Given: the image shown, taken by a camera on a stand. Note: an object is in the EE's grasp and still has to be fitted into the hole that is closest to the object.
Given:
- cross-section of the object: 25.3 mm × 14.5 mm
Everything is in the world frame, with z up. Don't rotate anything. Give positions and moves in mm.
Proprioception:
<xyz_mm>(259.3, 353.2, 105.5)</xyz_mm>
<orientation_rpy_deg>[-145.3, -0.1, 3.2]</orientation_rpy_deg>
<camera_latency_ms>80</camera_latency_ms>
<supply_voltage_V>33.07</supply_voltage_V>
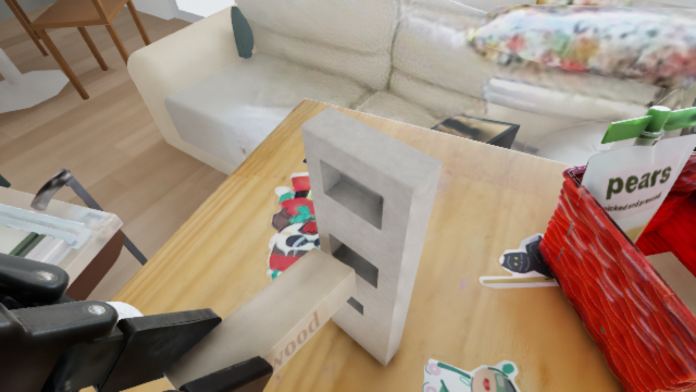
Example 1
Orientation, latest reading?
[-145.3, -0.1, 3.2]
